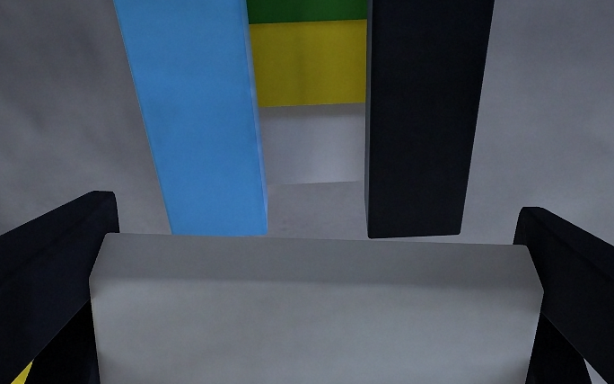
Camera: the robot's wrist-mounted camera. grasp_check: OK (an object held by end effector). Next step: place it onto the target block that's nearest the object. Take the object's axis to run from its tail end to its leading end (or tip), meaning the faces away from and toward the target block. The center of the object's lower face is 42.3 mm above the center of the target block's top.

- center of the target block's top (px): (310, 66)
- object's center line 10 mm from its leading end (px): (317, 341)
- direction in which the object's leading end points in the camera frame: [-0.05, -0.53, 0.85]
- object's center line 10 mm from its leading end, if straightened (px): (320, 361)
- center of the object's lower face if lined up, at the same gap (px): (319, 290)

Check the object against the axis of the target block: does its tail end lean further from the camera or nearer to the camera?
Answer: nearer

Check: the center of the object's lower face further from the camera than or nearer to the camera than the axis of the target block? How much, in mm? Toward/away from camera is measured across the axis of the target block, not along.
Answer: further, 0.3 mm

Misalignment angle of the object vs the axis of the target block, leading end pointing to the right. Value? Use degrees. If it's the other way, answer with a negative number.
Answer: 1

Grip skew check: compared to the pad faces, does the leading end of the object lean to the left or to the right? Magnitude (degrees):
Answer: 0°
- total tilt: 20°
